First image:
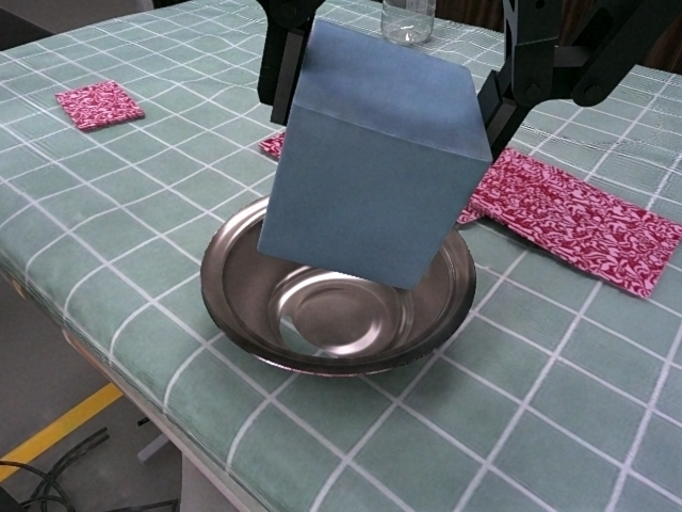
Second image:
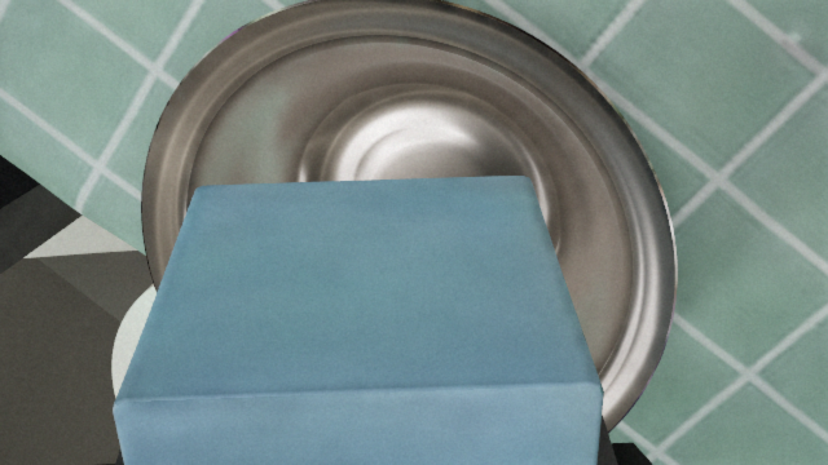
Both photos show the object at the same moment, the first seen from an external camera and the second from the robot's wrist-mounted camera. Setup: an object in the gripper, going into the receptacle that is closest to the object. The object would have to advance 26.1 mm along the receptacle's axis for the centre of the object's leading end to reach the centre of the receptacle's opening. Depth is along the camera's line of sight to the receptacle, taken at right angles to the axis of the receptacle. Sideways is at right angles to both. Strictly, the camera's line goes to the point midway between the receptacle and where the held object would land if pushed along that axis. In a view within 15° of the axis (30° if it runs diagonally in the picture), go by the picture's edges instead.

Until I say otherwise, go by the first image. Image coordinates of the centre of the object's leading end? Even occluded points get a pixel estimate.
[342, 217]
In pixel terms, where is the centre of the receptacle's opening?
[337, 259]
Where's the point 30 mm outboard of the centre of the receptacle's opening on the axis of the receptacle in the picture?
[338, 211]
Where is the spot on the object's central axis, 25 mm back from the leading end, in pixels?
[358, 174]
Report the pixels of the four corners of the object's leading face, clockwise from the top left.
[281, 153], [409, 189], [414, 292], [254, 252]
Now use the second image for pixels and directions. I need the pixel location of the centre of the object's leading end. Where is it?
[369, 324]
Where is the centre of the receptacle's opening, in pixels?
[392, 272]
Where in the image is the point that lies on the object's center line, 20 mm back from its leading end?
[368, 380]
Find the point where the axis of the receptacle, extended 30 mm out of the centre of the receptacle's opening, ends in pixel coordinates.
[356, 335]
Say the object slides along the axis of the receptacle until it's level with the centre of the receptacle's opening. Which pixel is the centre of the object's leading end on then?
[399, 270]
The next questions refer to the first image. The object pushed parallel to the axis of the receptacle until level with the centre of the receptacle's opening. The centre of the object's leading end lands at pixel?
[341, 258]
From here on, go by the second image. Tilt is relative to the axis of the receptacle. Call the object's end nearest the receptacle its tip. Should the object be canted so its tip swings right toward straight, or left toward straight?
Right
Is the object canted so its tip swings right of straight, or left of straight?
Left
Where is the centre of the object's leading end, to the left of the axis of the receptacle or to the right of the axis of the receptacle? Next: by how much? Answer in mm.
1.3 mm right
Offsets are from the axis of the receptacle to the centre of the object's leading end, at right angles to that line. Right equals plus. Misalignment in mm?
1.3 mm
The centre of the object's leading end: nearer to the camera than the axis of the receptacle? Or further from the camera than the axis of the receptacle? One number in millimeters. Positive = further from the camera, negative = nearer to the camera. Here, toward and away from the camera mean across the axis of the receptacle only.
-1.5
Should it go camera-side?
No.
